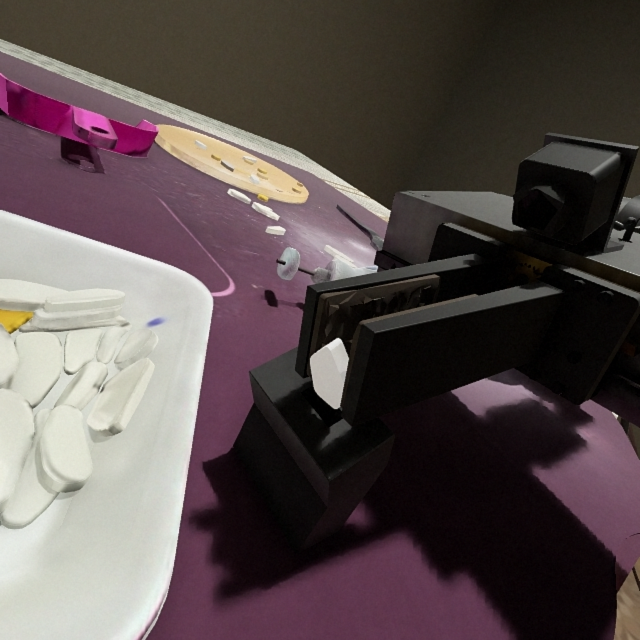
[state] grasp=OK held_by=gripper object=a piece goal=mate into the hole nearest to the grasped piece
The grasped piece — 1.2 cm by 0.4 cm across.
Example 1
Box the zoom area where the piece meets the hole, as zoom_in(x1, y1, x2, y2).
zoom_in(270, 310, 440, 480)
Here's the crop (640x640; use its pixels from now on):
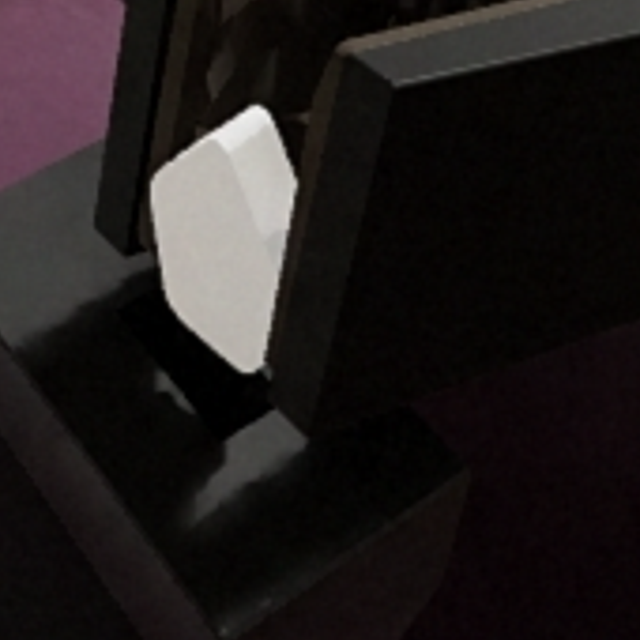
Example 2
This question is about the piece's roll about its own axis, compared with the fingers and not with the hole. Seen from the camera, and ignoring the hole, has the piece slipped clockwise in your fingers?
No
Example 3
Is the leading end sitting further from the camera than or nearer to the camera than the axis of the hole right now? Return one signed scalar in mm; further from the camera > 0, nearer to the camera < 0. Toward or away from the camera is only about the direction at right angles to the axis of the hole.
-2.4
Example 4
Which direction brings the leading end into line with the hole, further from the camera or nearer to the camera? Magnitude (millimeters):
further, 2.4 mm
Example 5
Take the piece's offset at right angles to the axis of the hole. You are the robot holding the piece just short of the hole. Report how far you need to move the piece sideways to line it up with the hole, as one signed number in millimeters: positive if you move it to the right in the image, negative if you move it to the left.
-2.2 mm
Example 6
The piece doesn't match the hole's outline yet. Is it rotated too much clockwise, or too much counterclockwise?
It's rotated too much counterclockwise.
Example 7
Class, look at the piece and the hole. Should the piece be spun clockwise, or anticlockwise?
clockwise
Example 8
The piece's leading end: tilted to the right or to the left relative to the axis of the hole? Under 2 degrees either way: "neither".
neither
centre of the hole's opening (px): (199, 354)
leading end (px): (229, 330)
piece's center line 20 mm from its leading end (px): (236, 137)
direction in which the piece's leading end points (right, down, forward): [0.00, 0.73, 0.68]
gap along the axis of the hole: 6.9 mm
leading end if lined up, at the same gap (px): (200, 301)
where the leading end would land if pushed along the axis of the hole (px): (227, 383)
